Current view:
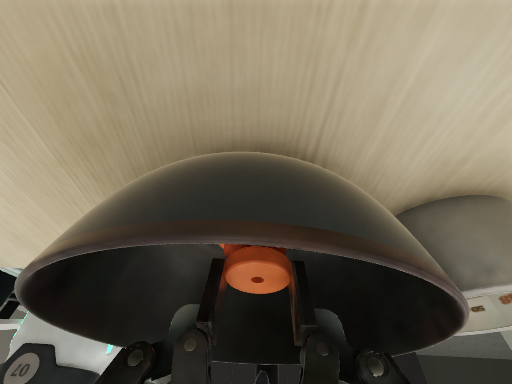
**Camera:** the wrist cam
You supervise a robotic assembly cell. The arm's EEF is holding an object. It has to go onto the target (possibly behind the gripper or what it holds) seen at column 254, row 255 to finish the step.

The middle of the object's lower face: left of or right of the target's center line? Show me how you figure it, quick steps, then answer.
Leading end at (258,263), target at (254,255)
Gap along the axis ≈ 3.6 mm
Pushed straight on, it lands at (258,257)
Its miss has a component of 3.8 px right
Scale that way ≈ 1.68 px/mm
Offset = 3.8 / 1.68 = 2.3 mm
=> right

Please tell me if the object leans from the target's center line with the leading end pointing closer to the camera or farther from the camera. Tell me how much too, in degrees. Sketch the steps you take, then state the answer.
Leading end at (258,263)
10 mm back along its center line: (257,279)
If it were straight, that would be at (257,280)
The difference has a component of 0.5 px closer to the camera
At about 0.74 px/mm, that's 0.5 / 0.74 = 0.7 mm
Its back end leans asin(0.7 / 10) = 4° that way, so its leading end points farther from the camera
=> 4 degrees farther
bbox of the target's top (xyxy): [223, 238, 285, 269]
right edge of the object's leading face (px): (289,264)
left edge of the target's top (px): (223,253)
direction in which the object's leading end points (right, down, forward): [0.04, -0.67, 0.74]
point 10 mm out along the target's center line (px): (253,271)
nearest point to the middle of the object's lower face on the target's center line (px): (254,261)
